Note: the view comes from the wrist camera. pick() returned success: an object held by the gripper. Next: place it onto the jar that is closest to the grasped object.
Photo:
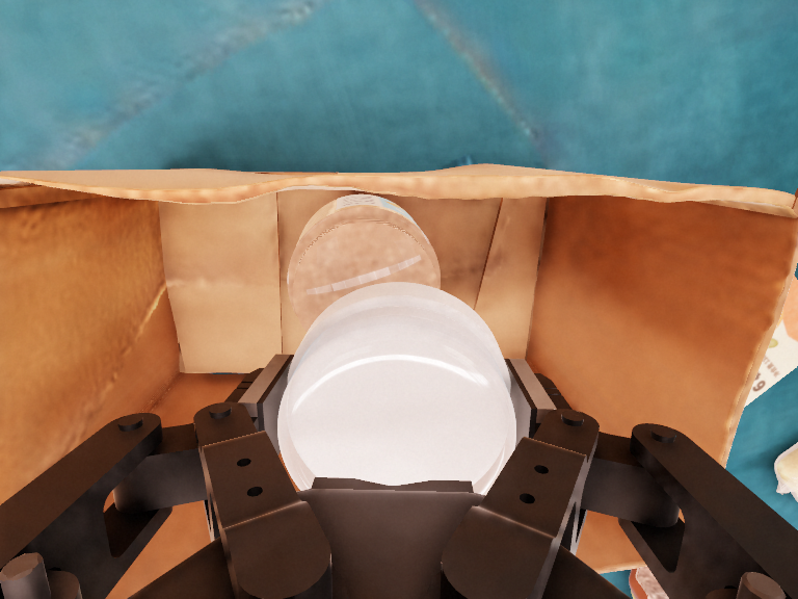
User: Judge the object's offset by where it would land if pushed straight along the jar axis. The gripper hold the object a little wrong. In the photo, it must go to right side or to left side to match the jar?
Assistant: Left side
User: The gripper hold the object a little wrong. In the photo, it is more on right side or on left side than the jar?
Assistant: Right side
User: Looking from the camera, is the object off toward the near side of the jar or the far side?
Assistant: Far side
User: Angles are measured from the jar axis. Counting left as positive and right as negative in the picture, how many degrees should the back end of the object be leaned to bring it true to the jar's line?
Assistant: -8°
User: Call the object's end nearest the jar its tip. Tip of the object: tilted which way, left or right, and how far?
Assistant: 8° to the right
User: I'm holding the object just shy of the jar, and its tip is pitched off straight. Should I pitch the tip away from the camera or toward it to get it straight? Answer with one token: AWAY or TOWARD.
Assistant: TOWARD
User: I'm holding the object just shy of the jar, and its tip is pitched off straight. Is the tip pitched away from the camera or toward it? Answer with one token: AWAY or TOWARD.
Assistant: AWAY
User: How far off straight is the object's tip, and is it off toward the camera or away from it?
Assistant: 3°, away from the camera
